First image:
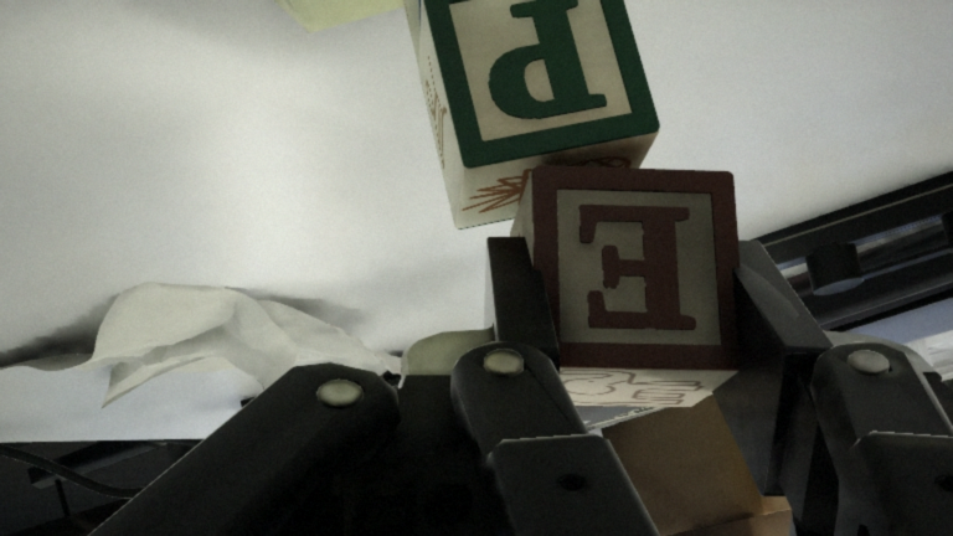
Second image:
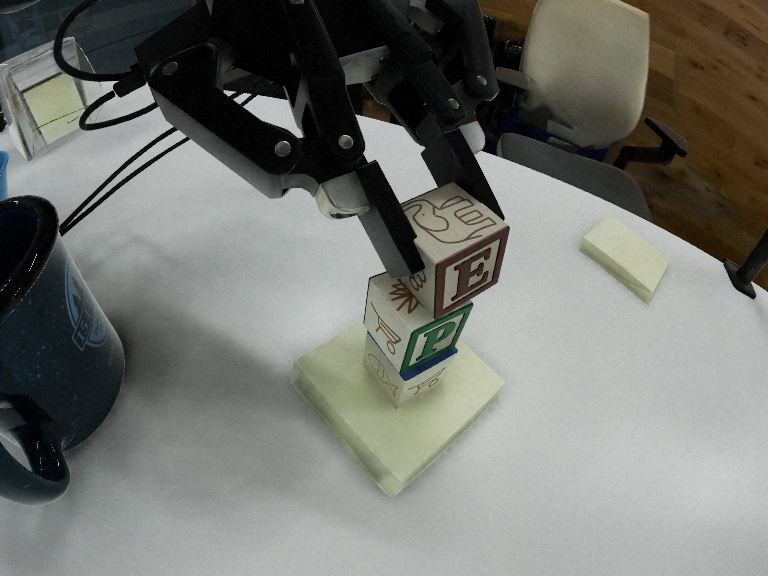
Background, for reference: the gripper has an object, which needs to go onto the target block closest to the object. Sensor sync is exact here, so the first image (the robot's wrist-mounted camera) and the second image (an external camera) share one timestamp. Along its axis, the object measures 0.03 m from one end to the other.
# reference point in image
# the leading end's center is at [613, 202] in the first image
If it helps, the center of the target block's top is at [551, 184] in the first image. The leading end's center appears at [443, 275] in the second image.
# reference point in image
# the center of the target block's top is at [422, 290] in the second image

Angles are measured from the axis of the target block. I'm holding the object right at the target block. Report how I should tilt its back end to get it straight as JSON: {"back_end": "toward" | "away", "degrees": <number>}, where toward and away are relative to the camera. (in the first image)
{"back_end": "away", "degrees": 4.4}

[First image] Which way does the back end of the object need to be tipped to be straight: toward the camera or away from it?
The back end needs to be tipped away from the camera.

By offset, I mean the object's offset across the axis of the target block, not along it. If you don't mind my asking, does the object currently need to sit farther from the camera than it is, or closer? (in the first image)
closer

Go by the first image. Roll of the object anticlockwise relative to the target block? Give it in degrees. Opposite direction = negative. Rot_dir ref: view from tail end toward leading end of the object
-1.5

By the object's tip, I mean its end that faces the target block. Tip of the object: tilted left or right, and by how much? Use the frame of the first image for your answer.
Right by 12.3°

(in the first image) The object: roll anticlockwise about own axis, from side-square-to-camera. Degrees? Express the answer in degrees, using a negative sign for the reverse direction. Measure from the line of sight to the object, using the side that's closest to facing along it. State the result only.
-12.1

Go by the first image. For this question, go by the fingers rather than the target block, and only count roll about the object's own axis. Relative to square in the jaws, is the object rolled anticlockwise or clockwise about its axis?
Clockwise
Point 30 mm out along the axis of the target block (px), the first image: [600, 370]
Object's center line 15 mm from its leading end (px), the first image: [617, 295]
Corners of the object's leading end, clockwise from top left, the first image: [532, 163], [734, 170], [682, 235], [509, 231]
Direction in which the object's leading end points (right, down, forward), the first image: [0.00, -0.96, 0.30]
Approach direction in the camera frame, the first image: [-0.22, -0.94, 0.25]
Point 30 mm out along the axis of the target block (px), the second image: [439, 227]
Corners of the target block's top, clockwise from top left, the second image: [368, 277], [429, 255], [475, 303], [412, 333]
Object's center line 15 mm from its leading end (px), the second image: [445, 248]
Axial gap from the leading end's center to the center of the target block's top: 4.8 mm
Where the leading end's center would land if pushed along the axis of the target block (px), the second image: [441, 283]
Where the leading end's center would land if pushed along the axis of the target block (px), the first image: [605, 174]

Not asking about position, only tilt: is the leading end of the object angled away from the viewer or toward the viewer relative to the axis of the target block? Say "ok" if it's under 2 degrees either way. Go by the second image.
Away

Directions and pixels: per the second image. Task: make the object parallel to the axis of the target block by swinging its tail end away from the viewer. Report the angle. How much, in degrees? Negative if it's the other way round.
9.1
